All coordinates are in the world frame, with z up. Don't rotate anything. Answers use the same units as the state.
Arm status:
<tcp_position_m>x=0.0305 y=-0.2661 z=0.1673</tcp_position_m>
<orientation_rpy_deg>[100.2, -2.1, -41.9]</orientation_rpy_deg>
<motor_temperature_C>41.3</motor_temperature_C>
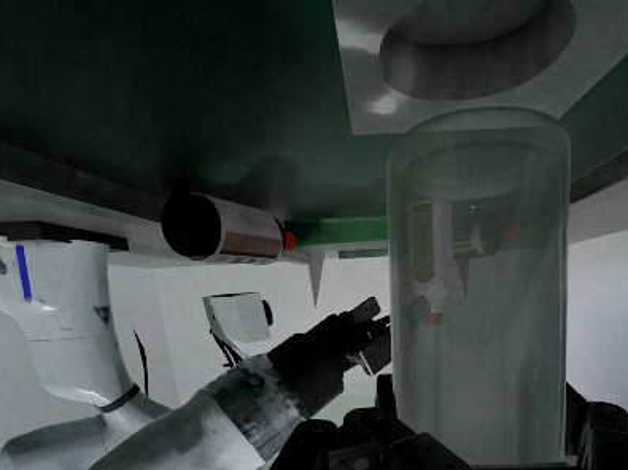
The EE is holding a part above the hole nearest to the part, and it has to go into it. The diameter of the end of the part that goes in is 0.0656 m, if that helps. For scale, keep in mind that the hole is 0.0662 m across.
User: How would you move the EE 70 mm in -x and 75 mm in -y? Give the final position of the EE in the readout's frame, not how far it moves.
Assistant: x=-0.0395 y=-0.3411 z=0.1673
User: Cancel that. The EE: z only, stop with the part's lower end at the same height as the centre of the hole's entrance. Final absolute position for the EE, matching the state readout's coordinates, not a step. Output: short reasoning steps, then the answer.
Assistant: Now at x=0.0305 y=-0.2661 z=0.1673
Move by x=0.0000 y=0.0000 z=-0.0316
x: 0.0305 + 0.0000 = 0.0305
y: -0.2661 + 0.0000 = -0.2661
z: 0.1673 - 0.0316 = 0.1357
Answer: x=0.0305 y=-0.2661 z=0.1357
